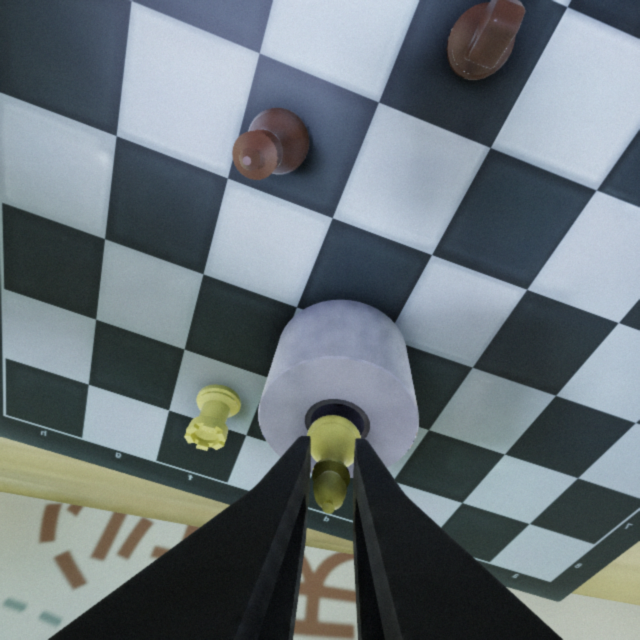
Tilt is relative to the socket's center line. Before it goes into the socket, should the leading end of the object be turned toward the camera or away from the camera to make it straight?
toward
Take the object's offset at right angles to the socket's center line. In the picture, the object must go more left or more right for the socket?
More right
